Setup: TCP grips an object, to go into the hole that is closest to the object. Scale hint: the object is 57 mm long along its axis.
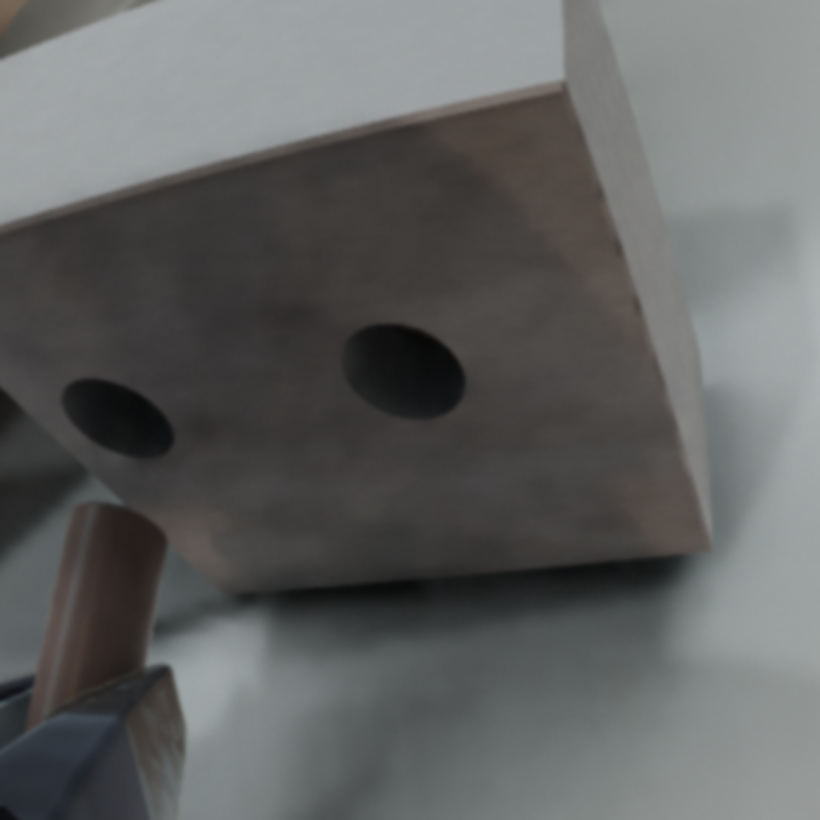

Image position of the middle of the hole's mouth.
(118, 420)

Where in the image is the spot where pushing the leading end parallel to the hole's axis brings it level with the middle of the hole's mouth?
(135, 464)

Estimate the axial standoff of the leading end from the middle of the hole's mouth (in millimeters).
10 mm

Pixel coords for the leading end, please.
(120, 526)

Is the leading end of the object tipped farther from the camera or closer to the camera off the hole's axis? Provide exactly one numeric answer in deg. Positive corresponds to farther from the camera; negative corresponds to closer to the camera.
-3.7

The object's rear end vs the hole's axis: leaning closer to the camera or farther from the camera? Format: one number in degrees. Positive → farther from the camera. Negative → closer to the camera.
3.7

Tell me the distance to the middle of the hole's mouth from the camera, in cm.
14.7 cm

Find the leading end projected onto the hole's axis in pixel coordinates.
(101, 484)

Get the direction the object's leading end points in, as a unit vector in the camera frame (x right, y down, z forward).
[0.09, -0.88, 0.47]

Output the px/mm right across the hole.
7.6

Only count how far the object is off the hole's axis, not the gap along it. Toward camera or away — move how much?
10 mm toward the camera.

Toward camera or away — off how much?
10 mm away from the camera.

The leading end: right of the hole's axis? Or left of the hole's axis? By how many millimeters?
right, 4 mm

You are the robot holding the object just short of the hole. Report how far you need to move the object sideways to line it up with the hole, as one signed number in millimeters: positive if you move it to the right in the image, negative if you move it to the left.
-4 mm

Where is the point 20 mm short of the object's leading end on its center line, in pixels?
(93, 668)
